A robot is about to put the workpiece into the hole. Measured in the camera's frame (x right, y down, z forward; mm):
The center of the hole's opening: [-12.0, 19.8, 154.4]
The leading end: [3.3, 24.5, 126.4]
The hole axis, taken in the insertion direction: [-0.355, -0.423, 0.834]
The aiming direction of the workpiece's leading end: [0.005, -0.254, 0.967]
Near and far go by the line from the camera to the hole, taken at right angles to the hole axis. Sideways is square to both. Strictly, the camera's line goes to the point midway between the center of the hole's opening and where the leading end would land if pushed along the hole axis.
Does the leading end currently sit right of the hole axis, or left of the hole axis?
Right
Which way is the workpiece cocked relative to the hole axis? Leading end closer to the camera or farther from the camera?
Farther
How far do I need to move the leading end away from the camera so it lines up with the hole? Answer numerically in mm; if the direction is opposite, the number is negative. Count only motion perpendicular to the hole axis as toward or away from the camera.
+6
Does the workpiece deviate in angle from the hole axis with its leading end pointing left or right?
Right
